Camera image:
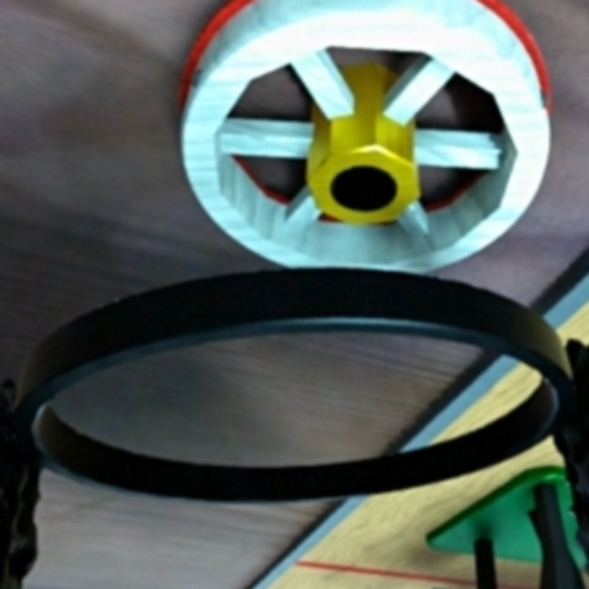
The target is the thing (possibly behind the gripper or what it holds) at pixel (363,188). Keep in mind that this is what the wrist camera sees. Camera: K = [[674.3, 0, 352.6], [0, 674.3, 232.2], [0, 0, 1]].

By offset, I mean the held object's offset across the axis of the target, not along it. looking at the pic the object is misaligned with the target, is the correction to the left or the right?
to the right
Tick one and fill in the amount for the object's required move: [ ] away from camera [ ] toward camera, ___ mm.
Toward camera, 1.7 mm
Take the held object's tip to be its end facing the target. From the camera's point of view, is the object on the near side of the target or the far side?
The far side.
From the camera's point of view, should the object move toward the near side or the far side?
Toward the near side.
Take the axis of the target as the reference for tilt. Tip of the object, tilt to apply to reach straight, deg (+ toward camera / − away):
-6°
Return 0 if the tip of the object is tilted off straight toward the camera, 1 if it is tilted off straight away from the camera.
0
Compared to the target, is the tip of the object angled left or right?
Left.
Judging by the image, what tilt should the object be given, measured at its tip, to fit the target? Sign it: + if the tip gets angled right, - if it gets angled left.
5°
